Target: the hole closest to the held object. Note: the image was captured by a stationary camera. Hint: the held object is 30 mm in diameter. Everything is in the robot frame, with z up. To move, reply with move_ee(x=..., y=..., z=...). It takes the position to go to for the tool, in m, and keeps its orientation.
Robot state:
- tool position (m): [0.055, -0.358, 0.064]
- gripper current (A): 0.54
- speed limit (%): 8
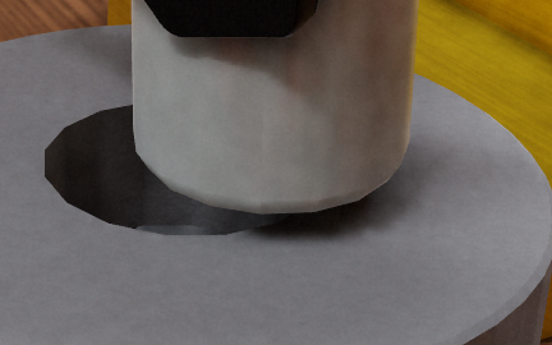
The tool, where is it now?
[0.055, -0.358, 0.064]

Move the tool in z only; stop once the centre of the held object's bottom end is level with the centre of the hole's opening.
move_ee(x=0.055, y=-0.358, z=0.060)
